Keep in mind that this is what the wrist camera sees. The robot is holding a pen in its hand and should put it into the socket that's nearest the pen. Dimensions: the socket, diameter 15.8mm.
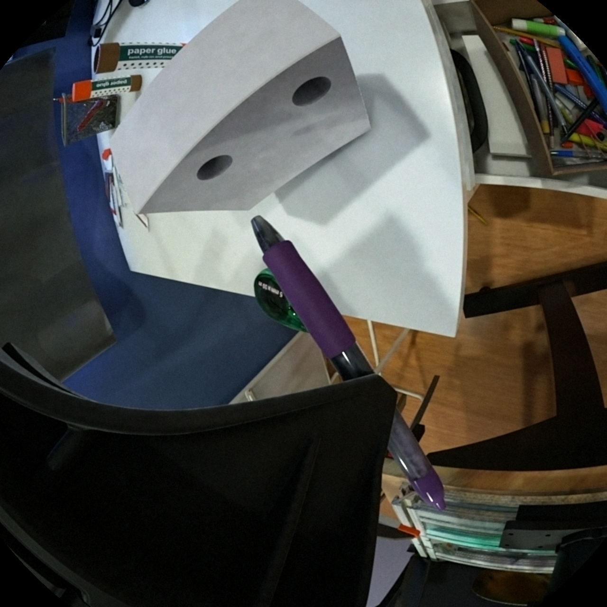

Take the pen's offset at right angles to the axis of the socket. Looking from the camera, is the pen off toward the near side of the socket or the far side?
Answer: Near side
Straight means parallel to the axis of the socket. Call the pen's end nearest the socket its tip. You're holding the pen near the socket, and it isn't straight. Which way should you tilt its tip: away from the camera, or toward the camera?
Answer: toward
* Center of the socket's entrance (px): (214, 167)
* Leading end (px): (255, 218)
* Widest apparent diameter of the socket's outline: 40 px
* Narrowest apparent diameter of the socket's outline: 18 px
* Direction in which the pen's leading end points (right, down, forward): [-0.54, -0.84, 0.06]
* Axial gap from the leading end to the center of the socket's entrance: 29 mm
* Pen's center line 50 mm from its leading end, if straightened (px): (325, 339)
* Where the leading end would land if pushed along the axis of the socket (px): (220, 158)
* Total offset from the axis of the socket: 6 mm
